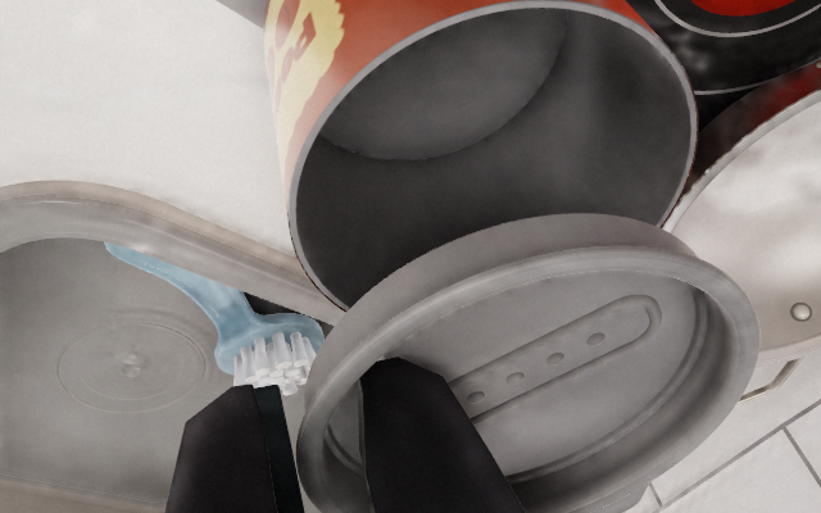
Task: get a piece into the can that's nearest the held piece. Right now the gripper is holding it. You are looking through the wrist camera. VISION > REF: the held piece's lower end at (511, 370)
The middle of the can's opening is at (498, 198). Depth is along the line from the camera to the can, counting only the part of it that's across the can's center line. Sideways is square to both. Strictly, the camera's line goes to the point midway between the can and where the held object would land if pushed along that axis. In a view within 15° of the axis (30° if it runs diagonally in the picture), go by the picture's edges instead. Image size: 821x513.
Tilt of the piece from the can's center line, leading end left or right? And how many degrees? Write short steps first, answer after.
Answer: Leading end at (511, 370)
10 mm back along its center line: (534, 426)
If it were straight, that would be at (533, 426)
The difference has a component of 0.8 px right
At about 7.2 px/mm, that's 0.8 / 7.2 = 0.1 mm
Its back end leans asin(0.1 / 10) = 1° that way, so its leading end points left
Final answer: Left, 1°
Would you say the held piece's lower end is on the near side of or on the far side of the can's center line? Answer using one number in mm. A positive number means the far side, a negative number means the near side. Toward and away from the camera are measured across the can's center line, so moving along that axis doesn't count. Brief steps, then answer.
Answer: Leading end at (511, 370), can at (498, 198)
Gap along the axis ≈ 22.1 mm
Pushed straight in, it lands at (471, 267)
Its miss has a component of 52.8 px to the far side
Scale that way ≈ 4.29 px/mm
Offset = 52.8 / 4.29 = 12.3 mm
Final answer: 12.3
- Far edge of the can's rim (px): (542, 313)
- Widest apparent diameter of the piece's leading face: 424 px
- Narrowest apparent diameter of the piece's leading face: 245 px
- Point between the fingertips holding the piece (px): (323, 418)
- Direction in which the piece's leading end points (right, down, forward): [-0.22, -0.68, 0.70]
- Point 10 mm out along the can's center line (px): (518, 241)
